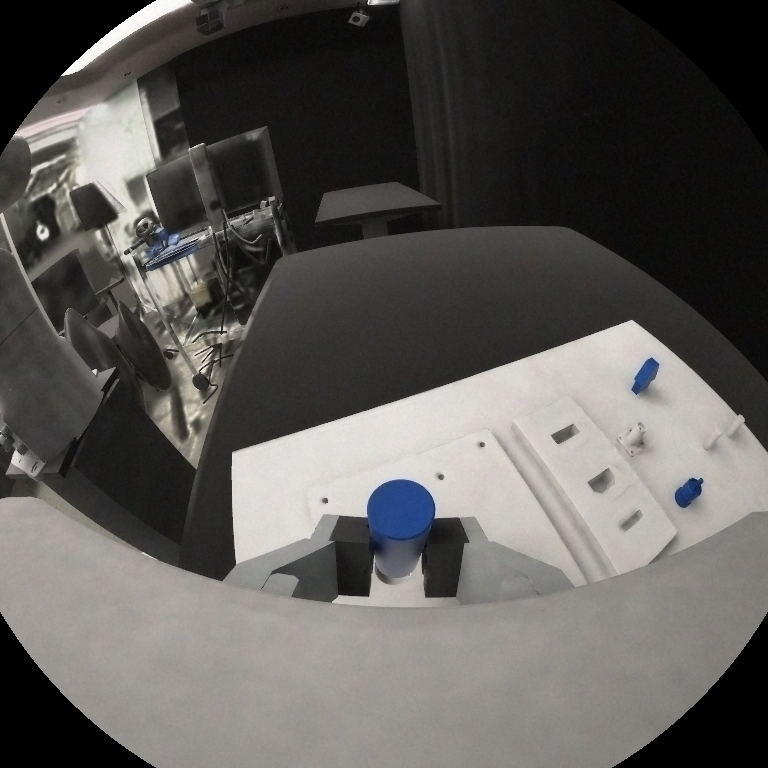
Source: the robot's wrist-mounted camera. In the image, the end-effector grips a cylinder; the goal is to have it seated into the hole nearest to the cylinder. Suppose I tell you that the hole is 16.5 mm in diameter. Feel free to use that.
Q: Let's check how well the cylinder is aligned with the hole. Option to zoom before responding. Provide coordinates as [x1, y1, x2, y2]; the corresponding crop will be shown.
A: [300, 480, 450, 630]
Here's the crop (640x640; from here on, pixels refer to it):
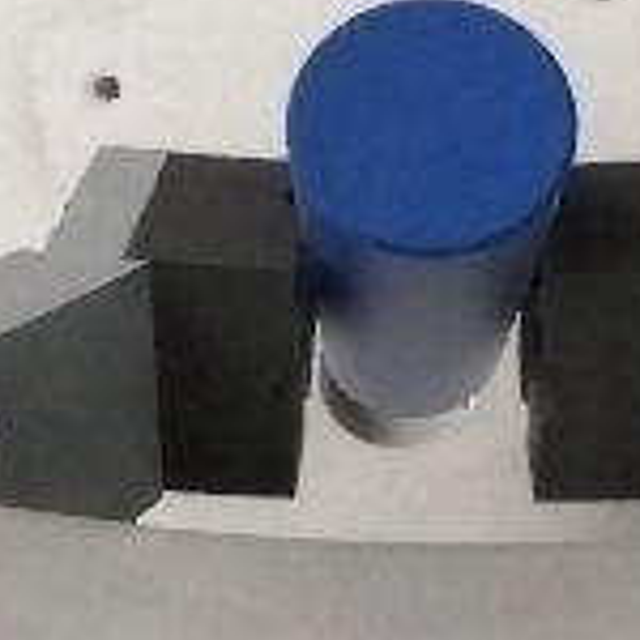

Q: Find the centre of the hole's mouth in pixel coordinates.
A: (398, 373)

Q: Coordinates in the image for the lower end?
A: (412, 334)

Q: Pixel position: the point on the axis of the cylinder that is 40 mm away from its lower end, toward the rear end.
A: (427, 177)

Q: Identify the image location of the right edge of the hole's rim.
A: (478, 369)

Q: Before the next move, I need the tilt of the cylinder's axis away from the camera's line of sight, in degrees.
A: 14°

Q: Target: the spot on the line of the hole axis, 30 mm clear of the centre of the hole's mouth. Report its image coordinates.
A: (366, 301)

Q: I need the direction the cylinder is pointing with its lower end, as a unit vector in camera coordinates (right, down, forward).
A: [0.01, 0.72, 0.69]

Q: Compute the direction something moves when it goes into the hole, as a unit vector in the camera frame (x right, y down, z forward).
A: [0.12, 0.72, 0.68]

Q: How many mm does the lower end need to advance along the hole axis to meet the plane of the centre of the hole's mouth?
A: Can't tell exactly when looking along the axis: about 15 to 31 mm. A look from the side would settle it.

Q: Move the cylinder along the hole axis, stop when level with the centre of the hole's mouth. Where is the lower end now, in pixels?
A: (434, 394)

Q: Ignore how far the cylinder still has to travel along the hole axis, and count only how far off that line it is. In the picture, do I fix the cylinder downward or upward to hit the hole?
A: Fix it upward in the picture.

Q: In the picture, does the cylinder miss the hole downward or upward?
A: It misses downward in the picture.

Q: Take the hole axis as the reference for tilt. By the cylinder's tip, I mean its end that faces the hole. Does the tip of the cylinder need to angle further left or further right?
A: Further right

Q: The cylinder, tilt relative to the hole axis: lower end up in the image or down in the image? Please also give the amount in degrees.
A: 0°

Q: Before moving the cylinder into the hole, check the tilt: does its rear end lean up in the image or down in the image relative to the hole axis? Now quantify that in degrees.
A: 0°
